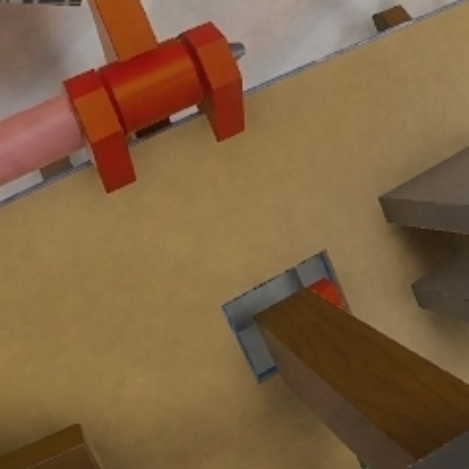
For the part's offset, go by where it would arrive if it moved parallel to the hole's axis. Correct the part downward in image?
No

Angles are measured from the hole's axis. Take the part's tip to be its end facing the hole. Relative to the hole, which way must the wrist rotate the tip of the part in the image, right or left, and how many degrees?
Left, 2 degrees

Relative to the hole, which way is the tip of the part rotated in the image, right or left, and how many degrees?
Right, 2 degrees

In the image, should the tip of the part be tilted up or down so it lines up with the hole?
down

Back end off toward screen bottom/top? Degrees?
Toward screen bottom, 3°

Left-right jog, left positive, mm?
2 mm

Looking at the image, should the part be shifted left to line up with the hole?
Yes
